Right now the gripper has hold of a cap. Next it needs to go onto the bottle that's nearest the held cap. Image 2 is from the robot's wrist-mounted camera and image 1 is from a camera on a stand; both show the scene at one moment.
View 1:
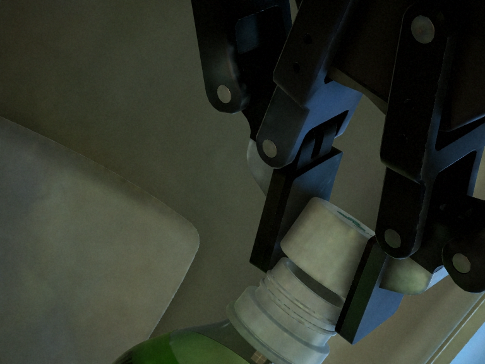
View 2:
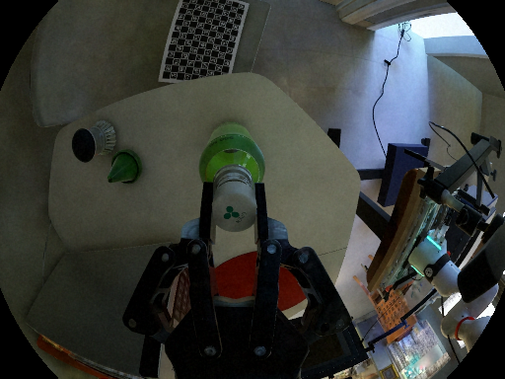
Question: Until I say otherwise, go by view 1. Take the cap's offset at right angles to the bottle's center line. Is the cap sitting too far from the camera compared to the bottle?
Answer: No
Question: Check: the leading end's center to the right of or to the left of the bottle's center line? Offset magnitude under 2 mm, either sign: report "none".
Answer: none
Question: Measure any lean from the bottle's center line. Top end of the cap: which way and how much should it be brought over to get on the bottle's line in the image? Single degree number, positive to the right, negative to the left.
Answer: 3.1°
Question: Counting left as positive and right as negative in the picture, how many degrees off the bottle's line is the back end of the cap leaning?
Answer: 3.1°
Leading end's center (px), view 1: (322, 275)
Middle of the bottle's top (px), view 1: (316, 284)
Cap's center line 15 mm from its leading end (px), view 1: (352, 231)
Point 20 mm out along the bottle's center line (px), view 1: (359, 229)
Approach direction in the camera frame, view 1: [-0.59, 0.79, 0.16]
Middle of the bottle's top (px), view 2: (233, 195)
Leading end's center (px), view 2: (234, 200)
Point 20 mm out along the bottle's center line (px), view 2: (234, 210)
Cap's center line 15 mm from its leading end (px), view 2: (234, 212)
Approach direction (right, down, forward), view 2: [-0.12, -0.44, 0.89]
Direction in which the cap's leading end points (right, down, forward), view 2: [-0.06, -0.43, 0.90]
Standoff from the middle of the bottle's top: 3.6 mm
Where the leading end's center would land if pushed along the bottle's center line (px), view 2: (234, 198)
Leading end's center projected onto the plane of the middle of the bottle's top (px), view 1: (314, 284)
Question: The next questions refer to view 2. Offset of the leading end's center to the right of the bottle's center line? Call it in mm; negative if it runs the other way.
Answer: +0.4
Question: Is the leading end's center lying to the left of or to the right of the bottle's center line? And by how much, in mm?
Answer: Right, 0.4 mm
